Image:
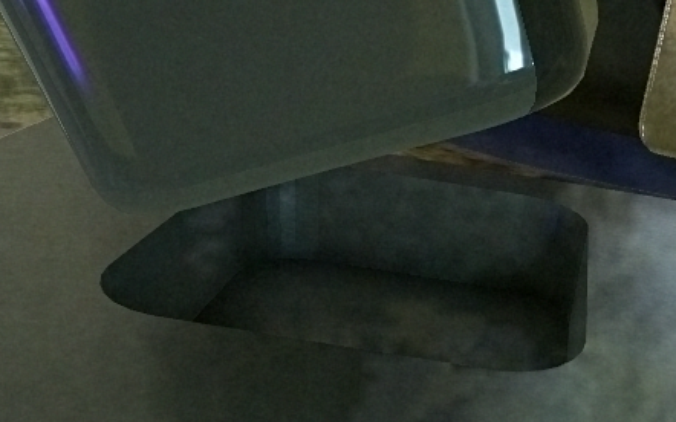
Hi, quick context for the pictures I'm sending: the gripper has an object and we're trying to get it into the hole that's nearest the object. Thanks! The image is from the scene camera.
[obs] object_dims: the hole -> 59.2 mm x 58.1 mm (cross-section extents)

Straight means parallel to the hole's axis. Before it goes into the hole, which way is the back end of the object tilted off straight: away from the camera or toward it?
The back end is tilted 7° away from the camera.

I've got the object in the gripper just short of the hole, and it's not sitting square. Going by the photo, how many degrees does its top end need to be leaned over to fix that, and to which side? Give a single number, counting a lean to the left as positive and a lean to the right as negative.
-23°
